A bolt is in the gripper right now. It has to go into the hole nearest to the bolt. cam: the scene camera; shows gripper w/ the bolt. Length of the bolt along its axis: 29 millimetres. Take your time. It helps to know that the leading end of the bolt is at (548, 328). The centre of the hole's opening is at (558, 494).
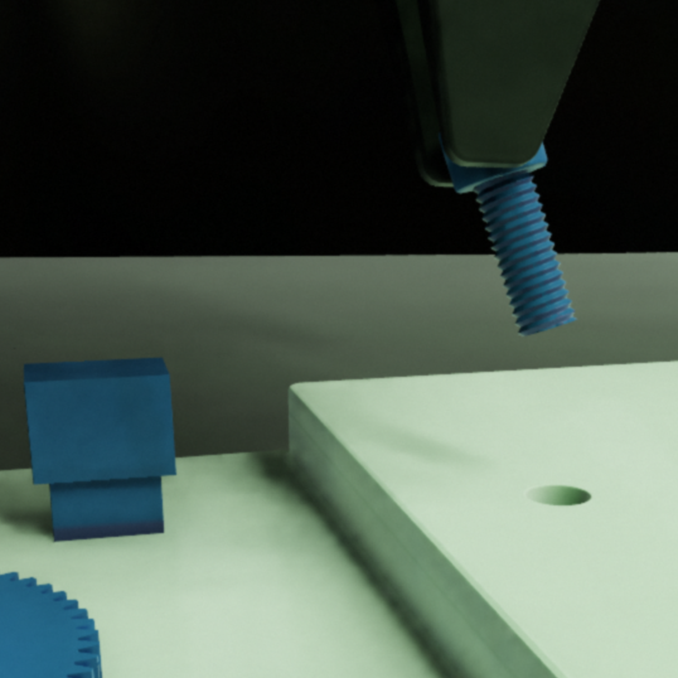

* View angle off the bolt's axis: 87.7 degrees

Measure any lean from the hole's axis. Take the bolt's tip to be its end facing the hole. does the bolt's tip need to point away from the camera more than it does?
yes

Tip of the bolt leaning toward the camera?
Yes
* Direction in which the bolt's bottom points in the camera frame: [0.30, 0.94, 0.15]
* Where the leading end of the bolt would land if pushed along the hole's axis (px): (540, 496)
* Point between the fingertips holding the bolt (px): (485, 173)

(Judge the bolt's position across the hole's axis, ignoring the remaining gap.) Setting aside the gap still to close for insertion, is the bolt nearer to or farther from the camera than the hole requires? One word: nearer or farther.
nearer

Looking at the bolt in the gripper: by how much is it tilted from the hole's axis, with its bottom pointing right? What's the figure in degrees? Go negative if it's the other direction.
+19.5

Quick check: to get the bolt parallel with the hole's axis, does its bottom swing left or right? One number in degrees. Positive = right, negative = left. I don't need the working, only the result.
-19.5

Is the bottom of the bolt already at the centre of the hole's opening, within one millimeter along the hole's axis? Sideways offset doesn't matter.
No
